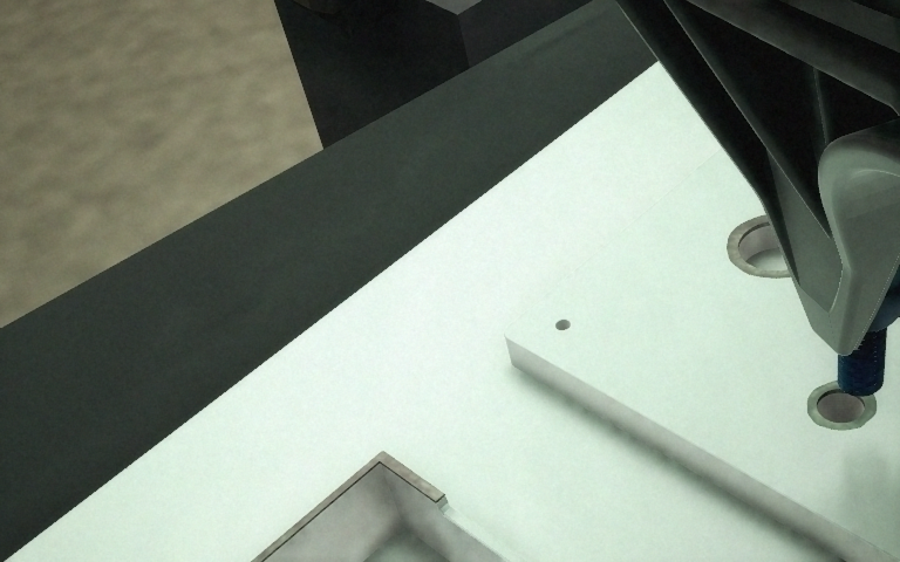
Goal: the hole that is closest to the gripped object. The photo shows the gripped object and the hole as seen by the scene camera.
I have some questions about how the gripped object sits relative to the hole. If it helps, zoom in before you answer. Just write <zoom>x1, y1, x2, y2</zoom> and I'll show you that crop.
<zoom>700, 300, 900, 500</zoom>
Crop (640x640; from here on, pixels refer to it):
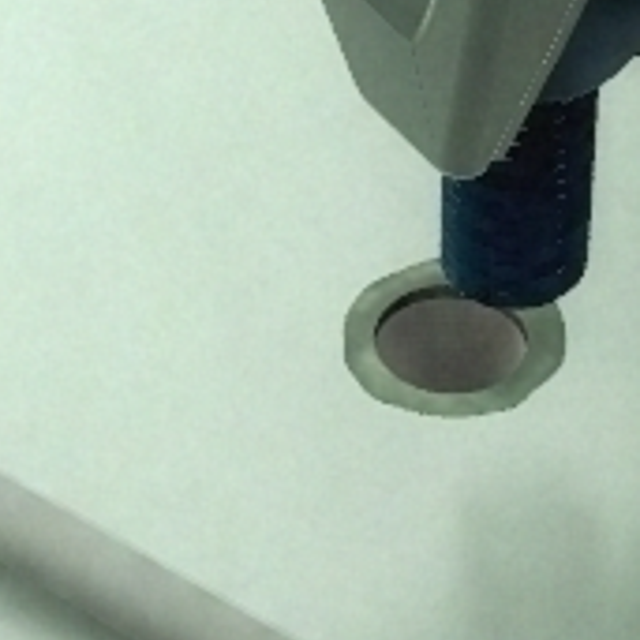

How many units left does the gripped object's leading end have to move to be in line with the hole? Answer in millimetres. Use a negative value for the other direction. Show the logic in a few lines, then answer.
Leading end at (513, 258), hole at (449, 339)
Gap along the axis ≈ 14.3 mm
Pushed straight in, it lands at (513, 424)
Its miss has a component of 63.1 px right
Scale that way ≈ 17.49 px/mm
Offset = 63.1 / 17.49 = 3.6 mm
So: 3.6

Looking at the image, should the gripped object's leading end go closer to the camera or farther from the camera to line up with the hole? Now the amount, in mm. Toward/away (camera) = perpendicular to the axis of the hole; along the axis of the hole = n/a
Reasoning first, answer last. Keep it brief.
Leading end at (513, 258), hole at (449, 339)
Gap along the axis ≈ 14.3 mm
Pushed straight in, it lands at (513, 424)
Its miss has a component of 84.0 px closer to the camera
Scale that way ≈ 12.56 px/mm
Offset = 84.0 / 12.56 = 6.7 mm
So: 6.7 mm farther
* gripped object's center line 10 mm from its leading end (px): (518, 143)
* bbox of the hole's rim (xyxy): [373, 285, 526, 393]
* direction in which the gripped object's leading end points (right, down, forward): [0.19, 0.69, 0.70]
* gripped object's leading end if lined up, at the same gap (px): (447, 174)
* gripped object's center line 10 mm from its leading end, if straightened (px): (513, 134)
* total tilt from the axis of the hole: 4°
